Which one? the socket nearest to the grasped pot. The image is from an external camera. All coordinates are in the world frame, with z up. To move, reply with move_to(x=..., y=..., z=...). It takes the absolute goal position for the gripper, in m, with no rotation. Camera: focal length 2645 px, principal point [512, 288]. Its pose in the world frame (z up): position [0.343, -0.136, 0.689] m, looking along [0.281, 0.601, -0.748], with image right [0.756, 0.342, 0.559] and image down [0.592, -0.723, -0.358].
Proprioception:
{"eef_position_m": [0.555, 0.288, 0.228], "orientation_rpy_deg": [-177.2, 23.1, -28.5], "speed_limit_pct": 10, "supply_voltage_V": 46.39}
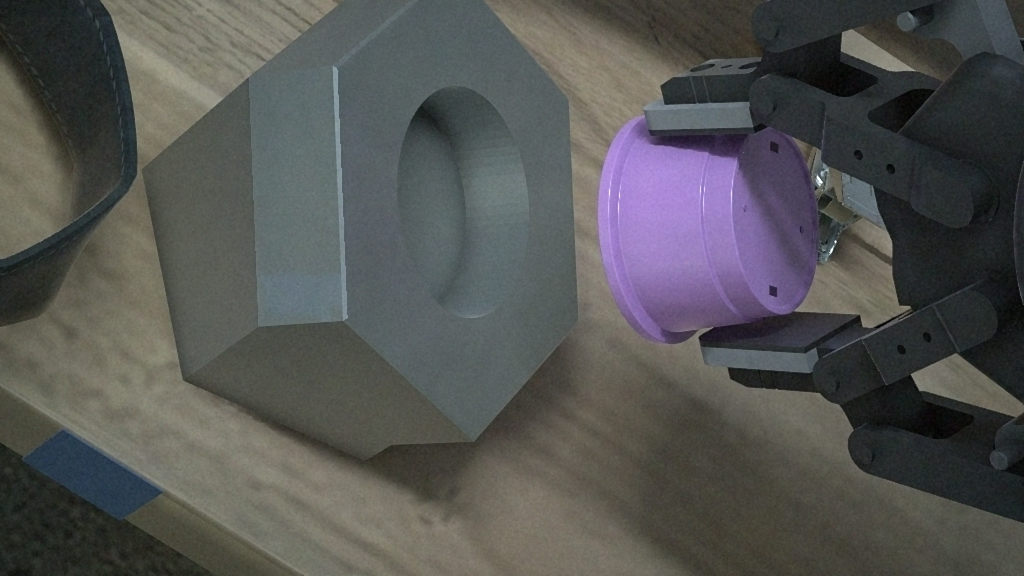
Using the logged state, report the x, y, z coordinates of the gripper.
[0.555, 0.288, 0.228]
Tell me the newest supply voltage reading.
46.39 V
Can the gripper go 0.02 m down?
move_to(x=0.555, y=0.288, z=0.208)
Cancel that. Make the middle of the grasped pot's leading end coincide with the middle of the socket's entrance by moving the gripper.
move_to(x=0.519, y=0.287, z=0.191)
